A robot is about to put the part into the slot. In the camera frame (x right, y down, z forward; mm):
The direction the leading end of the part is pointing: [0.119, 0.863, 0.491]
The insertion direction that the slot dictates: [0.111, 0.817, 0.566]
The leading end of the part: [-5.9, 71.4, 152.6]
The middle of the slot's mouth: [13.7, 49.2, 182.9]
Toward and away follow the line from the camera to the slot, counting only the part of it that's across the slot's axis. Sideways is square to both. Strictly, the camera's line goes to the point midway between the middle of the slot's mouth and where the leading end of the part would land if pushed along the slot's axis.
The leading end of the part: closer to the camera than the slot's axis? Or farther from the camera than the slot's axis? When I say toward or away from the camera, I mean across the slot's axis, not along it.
Closer
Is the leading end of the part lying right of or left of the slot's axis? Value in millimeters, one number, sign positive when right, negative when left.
-23.9
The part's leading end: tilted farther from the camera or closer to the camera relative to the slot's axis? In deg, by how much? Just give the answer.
Closer, 5°
